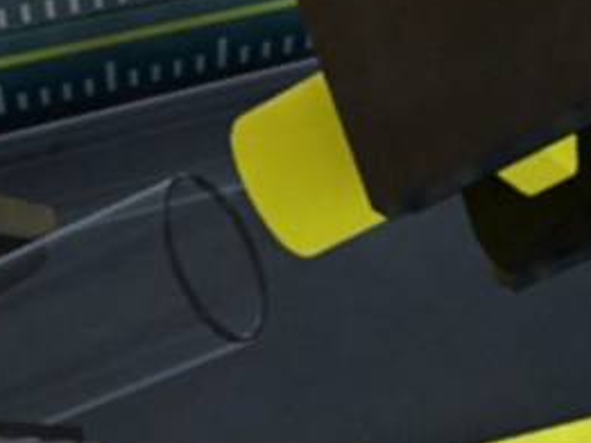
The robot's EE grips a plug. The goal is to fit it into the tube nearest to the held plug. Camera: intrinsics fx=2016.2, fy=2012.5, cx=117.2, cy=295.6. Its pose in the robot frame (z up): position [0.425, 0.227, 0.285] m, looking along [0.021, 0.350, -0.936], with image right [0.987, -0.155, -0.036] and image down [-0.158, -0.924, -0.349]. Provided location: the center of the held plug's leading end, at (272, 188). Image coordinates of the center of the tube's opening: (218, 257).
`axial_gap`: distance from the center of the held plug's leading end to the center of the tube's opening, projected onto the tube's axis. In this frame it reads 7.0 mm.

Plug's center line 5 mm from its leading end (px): (314, 166)
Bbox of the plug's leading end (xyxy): [229, 118, 314, 257]
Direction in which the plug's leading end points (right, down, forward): [-0.81, 0.42, 0.41]
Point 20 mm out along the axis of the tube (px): (387, 183)

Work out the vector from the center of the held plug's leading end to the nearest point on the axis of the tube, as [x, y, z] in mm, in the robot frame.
[-0.7, -5.5, 1.4]

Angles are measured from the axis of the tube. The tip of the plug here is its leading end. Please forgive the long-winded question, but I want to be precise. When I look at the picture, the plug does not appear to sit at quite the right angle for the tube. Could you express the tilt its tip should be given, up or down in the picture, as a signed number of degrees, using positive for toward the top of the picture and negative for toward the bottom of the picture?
+3°

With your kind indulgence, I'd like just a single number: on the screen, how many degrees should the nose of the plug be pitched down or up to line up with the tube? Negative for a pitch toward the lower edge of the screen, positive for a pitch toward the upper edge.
+3°

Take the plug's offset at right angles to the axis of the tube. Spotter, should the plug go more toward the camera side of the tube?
Yes

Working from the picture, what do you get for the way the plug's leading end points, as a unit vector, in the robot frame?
[-0.86, -0.12, -0.50]

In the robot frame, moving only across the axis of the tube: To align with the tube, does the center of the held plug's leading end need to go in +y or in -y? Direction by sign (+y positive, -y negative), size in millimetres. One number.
-5.5

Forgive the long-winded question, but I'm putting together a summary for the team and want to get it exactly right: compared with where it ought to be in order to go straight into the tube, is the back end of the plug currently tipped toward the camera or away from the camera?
Away

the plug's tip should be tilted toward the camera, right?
no
